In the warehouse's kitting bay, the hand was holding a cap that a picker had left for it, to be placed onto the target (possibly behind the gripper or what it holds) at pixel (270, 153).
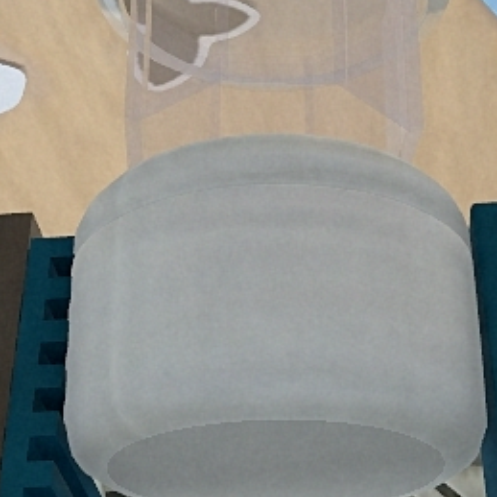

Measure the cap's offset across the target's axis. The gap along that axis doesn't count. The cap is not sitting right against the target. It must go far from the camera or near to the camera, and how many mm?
Far from the camera, by 2.0 mm.
